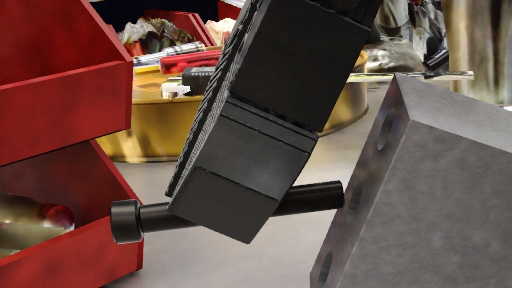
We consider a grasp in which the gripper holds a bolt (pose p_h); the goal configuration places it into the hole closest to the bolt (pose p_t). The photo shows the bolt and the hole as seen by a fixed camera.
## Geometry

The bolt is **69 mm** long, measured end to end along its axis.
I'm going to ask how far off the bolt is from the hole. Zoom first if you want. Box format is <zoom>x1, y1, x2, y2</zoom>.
<zoom>260, 140, 380, 260</zoom>
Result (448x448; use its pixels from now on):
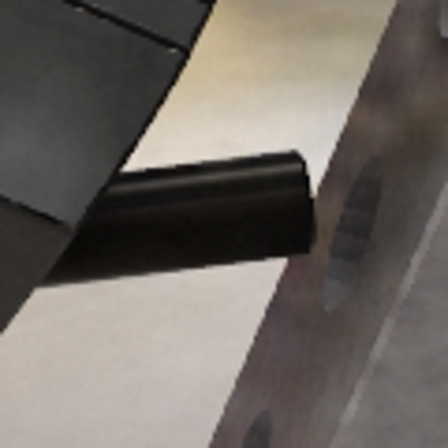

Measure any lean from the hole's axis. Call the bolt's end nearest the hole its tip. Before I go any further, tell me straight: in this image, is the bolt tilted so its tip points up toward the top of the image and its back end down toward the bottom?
Yes

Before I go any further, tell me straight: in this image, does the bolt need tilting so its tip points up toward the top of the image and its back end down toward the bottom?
No

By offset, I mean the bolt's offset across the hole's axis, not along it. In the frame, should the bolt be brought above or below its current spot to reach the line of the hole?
Below

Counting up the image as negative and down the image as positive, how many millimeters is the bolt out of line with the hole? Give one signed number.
-1.2 mm

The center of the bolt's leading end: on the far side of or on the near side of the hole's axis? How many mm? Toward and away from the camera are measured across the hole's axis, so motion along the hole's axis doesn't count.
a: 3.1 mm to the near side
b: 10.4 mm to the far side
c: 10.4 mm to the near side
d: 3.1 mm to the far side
d

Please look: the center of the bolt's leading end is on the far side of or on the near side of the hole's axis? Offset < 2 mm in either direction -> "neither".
far side

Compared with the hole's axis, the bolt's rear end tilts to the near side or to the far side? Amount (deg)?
far side, 4°
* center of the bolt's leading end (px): (308, 201)
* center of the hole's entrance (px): (352, 232)
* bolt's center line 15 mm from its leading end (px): (123, 225)
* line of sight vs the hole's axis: 78°
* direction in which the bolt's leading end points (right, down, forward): [0.99, -0.12, 0.03]
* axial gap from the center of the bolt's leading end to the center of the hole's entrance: 3.5 mm
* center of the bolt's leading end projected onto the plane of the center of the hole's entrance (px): (349, 214)
